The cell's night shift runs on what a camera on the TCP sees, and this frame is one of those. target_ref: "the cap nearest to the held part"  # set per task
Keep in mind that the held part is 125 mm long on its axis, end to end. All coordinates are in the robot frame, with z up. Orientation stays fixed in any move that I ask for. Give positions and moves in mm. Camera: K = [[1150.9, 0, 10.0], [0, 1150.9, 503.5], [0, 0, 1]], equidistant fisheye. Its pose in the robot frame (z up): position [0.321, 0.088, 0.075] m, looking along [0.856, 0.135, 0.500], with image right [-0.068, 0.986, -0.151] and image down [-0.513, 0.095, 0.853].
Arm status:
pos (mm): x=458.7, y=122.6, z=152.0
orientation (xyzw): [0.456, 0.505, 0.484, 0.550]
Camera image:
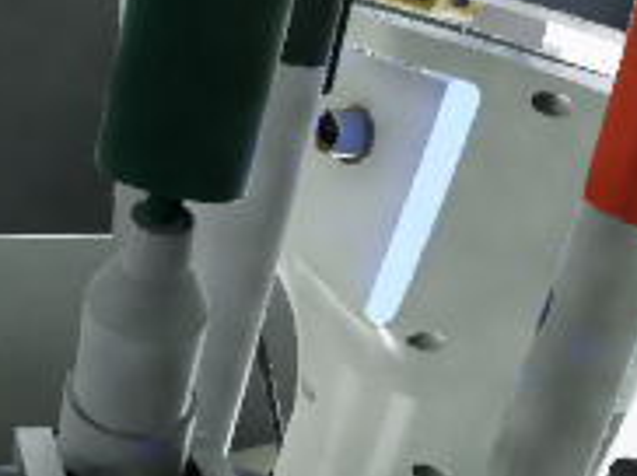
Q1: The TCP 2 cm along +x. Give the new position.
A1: x=478.7, y=122.6, z=152.0

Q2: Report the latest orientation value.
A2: [0.456, 0.505, 0.484, 0.550]
